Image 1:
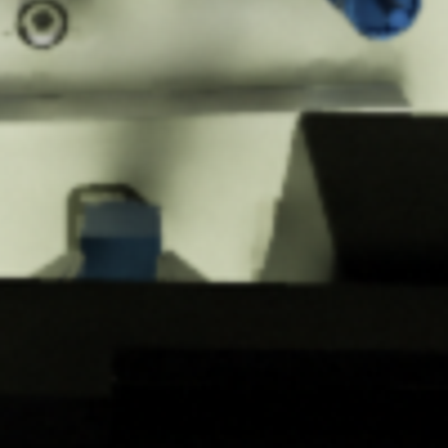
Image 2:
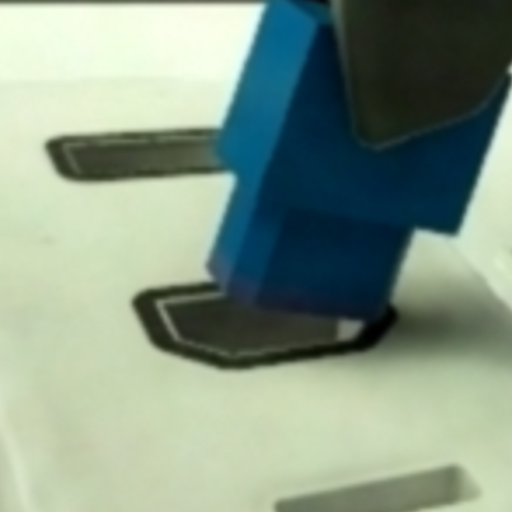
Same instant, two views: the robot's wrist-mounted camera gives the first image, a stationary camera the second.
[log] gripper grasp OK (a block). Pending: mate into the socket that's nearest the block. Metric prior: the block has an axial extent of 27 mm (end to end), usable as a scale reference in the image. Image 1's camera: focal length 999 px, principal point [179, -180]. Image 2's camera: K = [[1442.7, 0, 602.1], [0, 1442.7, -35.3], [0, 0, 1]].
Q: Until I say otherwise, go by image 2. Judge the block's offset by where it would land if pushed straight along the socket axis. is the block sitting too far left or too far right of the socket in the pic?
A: too far right
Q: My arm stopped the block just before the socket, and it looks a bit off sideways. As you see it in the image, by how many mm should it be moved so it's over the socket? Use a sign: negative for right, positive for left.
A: +2.2 mm
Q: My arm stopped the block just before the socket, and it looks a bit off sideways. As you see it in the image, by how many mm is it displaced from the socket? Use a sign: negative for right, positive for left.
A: -2.2 mm
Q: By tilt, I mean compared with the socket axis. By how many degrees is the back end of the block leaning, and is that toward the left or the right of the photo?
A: 11.7°, toward the right.
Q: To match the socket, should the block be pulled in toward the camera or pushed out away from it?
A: Pushed out
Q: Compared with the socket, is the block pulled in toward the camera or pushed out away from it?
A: Pulled in
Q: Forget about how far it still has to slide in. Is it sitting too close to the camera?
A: Yes
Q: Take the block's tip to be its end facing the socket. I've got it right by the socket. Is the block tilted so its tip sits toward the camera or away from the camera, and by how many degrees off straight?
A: Tip toward the camera, 10.7°
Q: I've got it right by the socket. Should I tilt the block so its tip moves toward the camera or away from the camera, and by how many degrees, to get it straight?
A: Tip away from the camera, 10.7°
